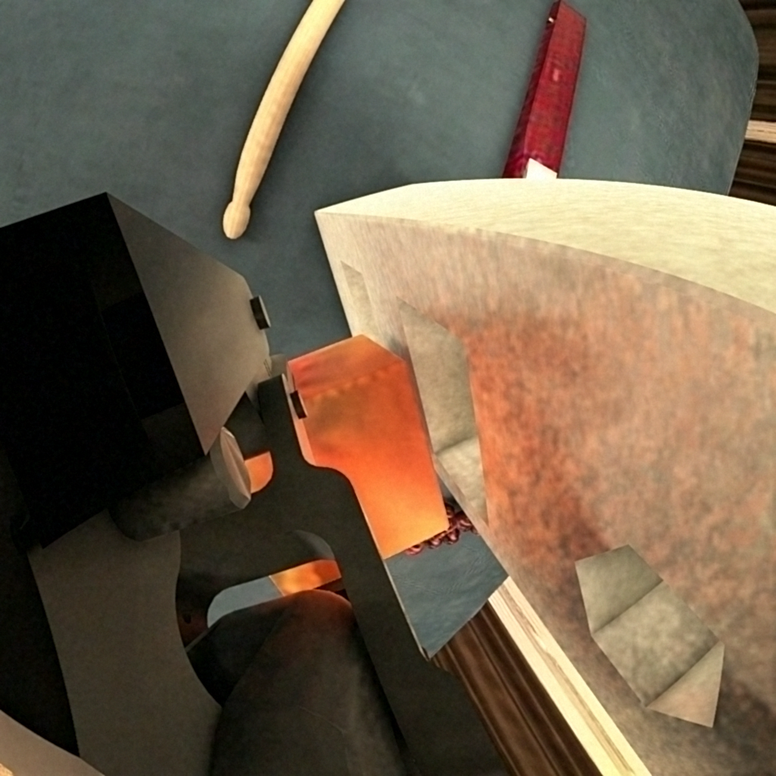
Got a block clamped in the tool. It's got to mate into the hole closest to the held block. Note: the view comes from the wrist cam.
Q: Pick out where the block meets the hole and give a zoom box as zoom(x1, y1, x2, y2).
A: zoom(220, 180, 570, 530)
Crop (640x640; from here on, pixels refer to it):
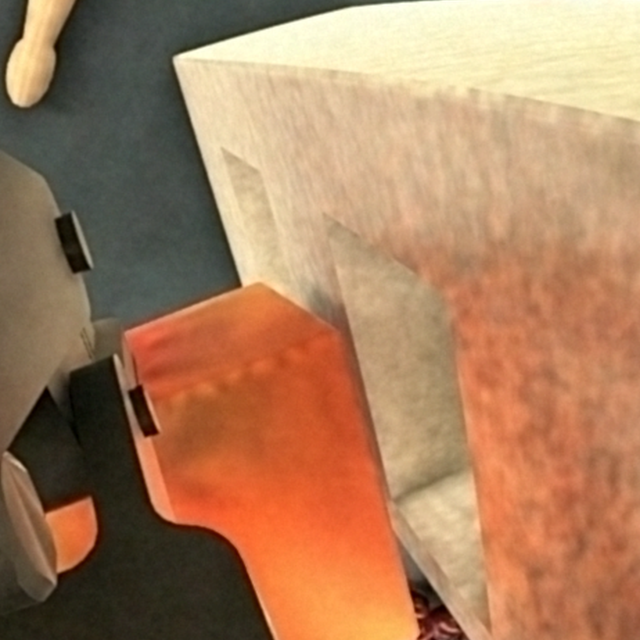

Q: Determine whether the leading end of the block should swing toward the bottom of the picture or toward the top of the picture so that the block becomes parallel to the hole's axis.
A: Down

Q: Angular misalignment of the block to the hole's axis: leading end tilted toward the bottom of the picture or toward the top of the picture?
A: Up

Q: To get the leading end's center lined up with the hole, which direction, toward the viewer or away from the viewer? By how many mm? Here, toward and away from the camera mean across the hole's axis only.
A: 15.0 mm toward

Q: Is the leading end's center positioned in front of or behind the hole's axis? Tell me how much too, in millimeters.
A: 15.0 mm behind

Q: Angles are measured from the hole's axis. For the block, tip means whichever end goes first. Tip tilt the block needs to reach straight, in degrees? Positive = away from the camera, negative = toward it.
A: -5°

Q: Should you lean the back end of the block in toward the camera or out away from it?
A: away

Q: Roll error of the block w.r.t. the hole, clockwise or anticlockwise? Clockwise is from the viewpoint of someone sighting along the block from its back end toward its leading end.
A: Anticlockwise

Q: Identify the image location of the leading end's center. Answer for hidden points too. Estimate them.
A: (343, 456)

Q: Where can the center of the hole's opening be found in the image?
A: (411, 428)

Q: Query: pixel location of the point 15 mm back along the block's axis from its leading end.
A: (263, 492)

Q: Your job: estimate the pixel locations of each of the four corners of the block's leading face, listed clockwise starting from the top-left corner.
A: (262, 278), (346, 325), (425, 635), (341, 536)

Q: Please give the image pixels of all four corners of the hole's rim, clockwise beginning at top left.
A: (320, 210), (445, 293), (493, 638), (391, 500)

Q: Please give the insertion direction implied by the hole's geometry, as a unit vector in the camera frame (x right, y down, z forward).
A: [0.92, -0.36, 0.16]

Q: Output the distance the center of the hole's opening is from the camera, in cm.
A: 11.0 cm

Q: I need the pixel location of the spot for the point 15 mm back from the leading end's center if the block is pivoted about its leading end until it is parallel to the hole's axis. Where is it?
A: (261, 490)

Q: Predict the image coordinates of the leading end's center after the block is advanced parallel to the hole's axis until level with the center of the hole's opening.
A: (389, 436)

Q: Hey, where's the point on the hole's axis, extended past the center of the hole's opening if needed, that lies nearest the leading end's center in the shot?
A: (359, 450)
